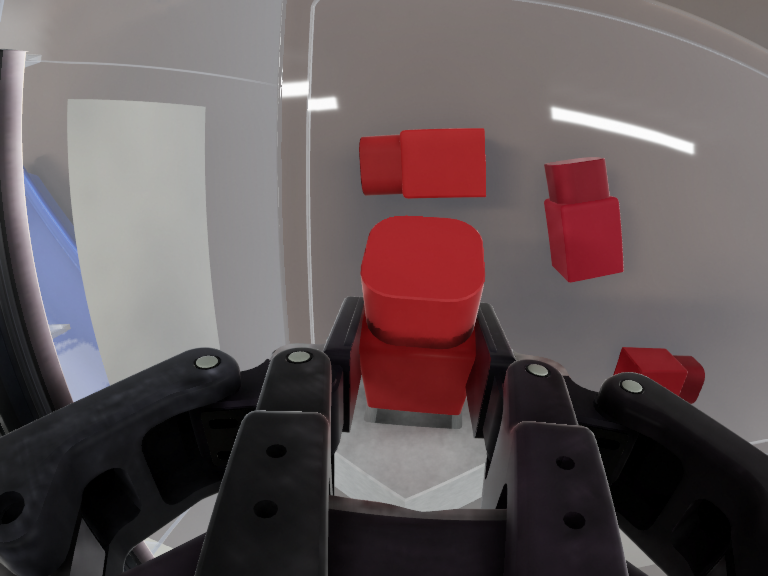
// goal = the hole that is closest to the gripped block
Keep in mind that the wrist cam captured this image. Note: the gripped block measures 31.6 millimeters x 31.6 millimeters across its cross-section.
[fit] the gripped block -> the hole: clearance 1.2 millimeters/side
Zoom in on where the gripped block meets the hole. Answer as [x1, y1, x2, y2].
[270, 140, 580, 450]
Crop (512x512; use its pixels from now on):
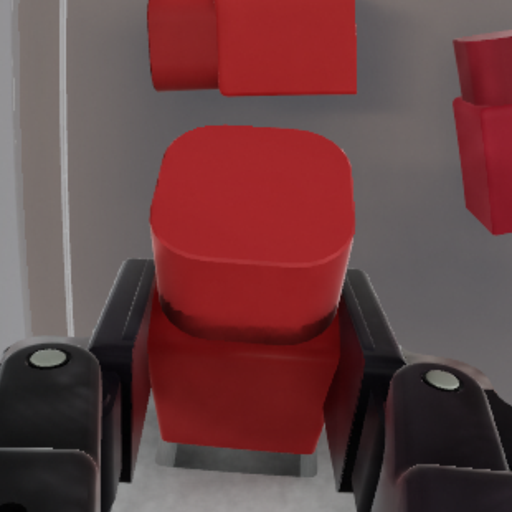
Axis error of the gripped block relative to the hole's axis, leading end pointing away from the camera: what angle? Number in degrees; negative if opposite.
9.7
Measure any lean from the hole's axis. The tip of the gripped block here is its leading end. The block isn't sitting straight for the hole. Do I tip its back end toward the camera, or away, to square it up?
Away
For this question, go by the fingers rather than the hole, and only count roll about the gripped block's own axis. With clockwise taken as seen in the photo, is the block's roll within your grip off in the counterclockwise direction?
No
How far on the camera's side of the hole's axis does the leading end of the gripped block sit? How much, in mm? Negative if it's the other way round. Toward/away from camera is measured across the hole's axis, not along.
0
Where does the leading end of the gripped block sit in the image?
(244, 382)
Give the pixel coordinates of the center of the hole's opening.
(241, 408)
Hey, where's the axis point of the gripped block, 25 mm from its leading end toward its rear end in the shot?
(248, 315)
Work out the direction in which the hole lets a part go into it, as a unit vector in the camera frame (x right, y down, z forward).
[0.02, 0.78, 0.62]
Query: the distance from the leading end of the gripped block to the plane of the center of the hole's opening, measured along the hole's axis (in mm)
9 mm
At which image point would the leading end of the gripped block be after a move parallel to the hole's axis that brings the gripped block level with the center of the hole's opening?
(242, 406)
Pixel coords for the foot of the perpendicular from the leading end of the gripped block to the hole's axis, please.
(243, 384)
